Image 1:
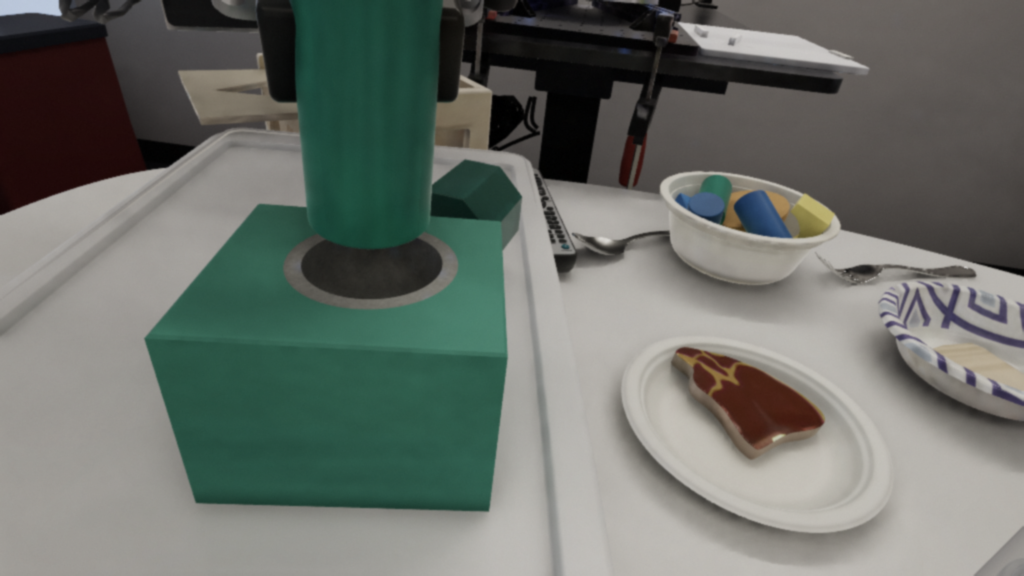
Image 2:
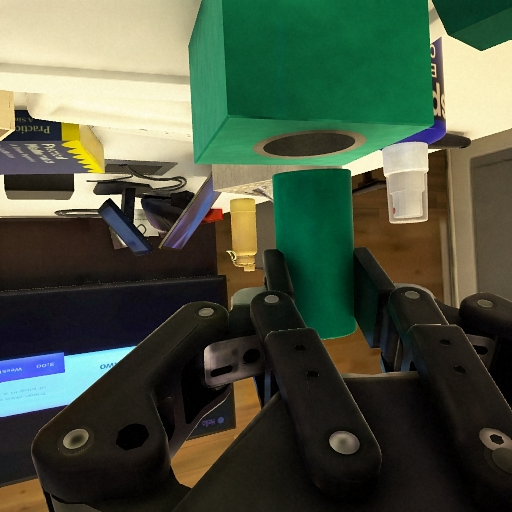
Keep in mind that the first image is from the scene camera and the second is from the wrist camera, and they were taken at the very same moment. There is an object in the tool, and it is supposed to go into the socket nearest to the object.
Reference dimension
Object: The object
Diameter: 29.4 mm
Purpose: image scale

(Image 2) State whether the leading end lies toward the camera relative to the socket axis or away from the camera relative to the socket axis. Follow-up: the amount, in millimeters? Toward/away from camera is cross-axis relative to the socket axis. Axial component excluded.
toward, 3 mm

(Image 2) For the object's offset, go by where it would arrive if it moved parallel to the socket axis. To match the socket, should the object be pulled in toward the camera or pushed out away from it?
Pushed out

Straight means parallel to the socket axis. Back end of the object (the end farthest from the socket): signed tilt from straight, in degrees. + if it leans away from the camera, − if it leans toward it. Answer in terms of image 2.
5.6°
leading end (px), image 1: [370, 217]
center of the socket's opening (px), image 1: [373, 261]
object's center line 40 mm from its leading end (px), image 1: [367, 48]
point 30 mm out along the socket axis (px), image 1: [369, 145]
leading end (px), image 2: [311, 172]
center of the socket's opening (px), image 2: [308, 145]
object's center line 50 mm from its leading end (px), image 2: [317, 304]
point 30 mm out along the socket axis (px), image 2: [312, 224]
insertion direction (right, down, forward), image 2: [-0.05, -1.00, 0.00]
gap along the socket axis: 11 mm
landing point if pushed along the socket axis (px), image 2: [309, 143]
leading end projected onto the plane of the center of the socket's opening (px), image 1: [371, 255]

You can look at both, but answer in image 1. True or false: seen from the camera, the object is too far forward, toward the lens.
False

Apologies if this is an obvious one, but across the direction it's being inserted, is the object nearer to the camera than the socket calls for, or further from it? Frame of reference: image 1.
further
